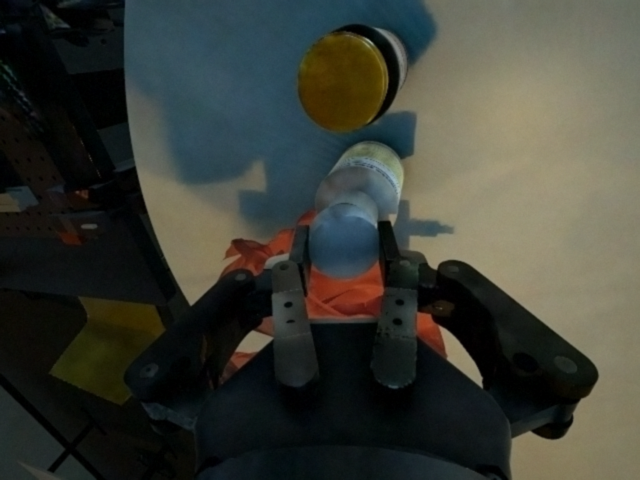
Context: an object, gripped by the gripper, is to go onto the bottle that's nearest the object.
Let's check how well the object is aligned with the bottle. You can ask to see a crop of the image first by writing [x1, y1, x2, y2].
[290, 180, 390, 280]
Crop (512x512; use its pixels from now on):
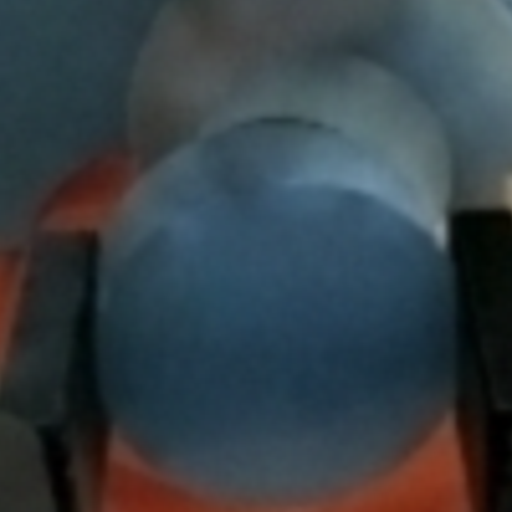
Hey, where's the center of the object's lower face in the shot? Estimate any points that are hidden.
(268, 286)
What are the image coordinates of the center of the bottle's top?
(290, 238)
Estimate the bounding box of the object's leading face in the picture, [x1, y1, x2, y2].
[92, 122, 442, 435]
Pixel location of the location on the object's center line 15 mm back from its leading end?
(282, 352)
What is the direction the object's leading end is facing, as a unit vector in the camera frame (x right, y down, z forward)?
[-0.04, -0.47, 0.88]
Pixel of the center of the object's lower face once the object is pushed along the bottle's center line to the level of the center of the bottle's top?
(289, 238)
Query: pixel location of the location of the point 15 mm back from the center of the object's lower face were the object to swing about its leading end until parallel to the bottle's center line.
(235, 358)
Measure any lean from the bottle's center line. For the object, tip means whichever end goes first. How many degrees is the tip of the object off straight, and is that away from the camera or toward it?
10°, away from the camera
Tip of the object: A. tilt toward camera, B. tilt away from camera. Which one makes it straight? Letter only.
A
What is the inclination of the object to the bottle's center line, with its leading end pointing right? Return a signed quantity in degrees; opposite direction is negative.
-16
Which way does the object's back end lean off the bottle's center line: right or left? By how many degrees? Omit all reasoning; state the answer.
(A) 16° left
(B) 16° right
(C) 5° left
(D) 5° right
B
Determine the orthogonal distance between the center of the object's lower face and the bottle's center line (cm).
0.02 cm
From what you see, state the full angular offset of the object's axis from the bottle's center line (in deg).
19°
